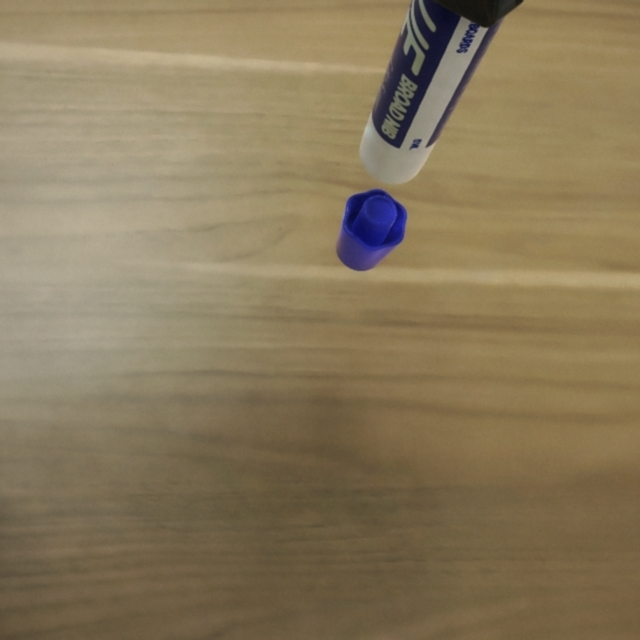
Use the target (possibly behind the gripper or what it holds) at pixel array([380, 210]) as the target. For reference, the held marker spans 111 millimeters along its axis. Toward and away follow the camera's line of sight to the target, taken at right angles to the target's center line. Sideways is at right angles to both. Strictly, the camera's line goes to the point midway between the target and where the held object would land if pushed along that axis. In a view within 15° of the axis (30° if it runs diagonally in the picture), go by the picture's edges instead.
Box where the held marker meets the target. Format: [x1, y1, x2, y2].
[250, 40, 490, 280]
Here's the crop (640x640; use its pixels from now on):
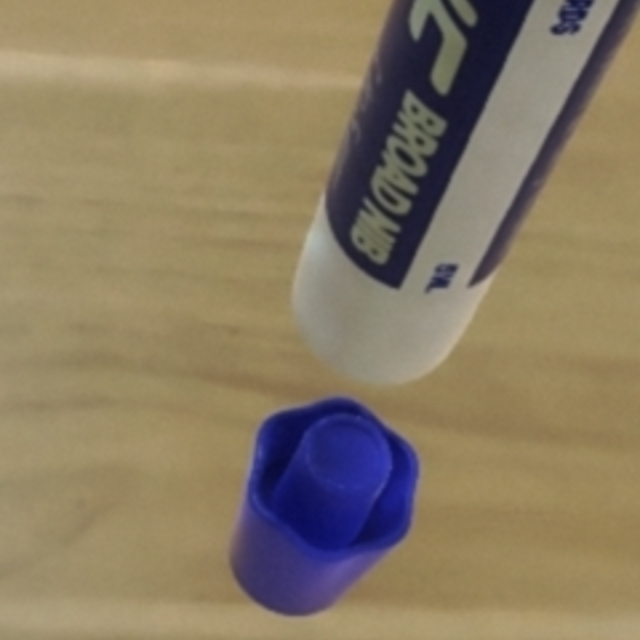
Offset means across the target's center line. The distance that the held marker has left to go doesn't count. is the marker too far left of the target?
yes
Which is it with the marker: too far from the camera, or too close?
Too far from the camera, 6 mm.
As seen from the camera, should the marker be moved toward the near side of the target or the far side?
near
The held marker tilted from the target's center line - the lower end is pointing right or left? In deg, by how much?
Right, 1°
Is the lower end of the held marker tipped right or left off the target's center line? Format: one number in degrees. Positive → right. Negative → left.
1
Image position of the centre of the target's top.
(347, 454)
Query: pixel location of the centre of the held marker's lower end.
(375, 308)
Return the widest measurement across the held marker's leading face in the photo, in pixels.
173 px
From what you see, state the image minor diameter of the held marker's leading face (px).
149 px
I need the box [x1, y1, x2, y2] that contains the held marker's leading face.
[290, 231, 459, 386]
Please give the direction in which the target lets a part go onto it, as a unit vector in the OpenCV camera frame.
[-0.15, 0.29, 0.95]
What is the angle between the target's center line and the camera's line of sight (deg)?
29°
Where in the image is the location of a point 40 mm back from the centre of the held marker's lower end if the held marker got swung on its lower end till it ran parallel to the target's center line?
(501, 54)
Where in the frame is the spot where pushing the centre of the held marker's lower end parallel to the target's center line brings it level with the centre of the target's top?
(333, 394)
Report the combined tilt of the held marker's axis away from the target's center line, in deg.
1°
